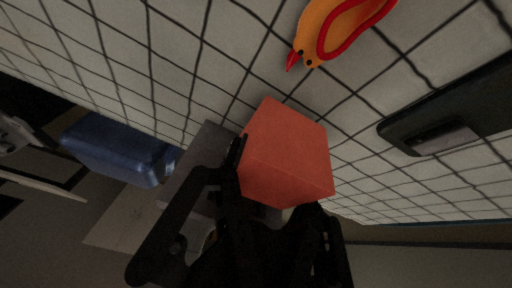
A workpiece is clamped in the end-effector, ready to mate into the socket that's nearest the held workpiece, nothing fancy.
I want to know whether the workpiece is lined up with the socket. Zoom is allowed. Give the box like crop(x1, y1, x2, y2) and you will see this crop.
crop(170, 90, 340, 260)
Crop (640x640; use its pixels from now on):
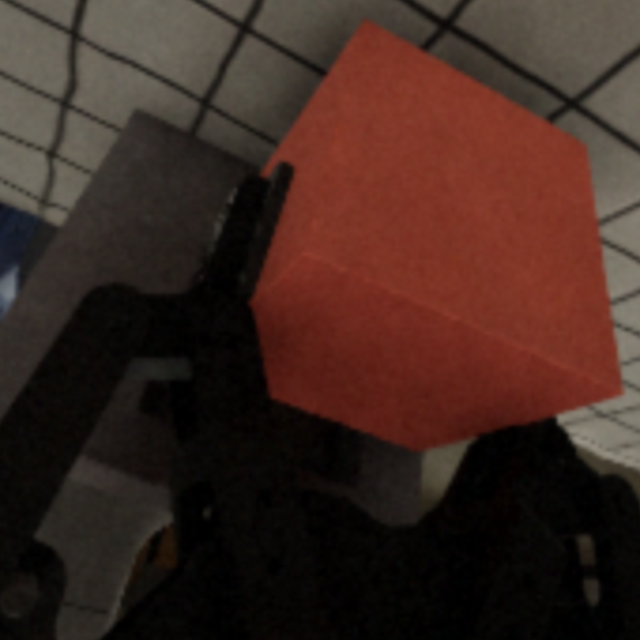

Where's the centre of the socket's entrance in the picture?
(283, 339)

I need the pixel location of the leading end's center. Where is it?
(333, 300)

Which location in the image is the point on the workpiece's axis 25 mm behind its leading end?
(375, 267)

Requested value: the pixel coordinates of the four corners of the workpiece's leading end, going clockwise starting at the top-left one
(261, 170), (434, 251), (418, 453), (190, 371)

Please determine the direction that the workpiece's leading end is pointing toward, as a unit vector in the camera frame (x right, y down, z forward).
[-0.44, 0.50, 0.75]

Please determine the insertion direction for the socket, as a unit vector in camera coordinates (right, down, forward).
[-0.43, 0.49, 0.76]

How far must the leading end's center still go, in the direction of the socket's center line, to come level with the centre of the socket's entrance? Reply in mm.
Can't tell exactly from this far: about 14 to 34 mm. A closer look would settle it.

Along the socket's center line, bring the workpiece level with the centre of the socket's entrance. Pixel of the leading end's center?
(298, 329)

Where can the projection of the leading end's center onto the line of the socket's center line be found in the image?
(318, 311)

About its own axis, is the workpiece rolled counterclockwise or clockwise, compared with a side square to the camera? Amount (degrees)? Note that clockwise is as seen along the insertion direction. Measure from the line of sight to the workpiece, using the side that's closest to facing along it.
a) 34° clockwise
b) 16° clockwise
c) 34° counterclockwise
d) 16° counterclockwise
c

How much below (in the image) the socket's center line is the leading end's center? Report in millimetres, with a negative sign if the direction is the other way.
-4

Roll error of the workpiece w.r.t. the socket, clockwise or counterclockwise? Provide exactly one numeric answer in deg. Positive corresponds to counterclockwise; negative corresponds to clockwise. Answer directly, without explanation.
1
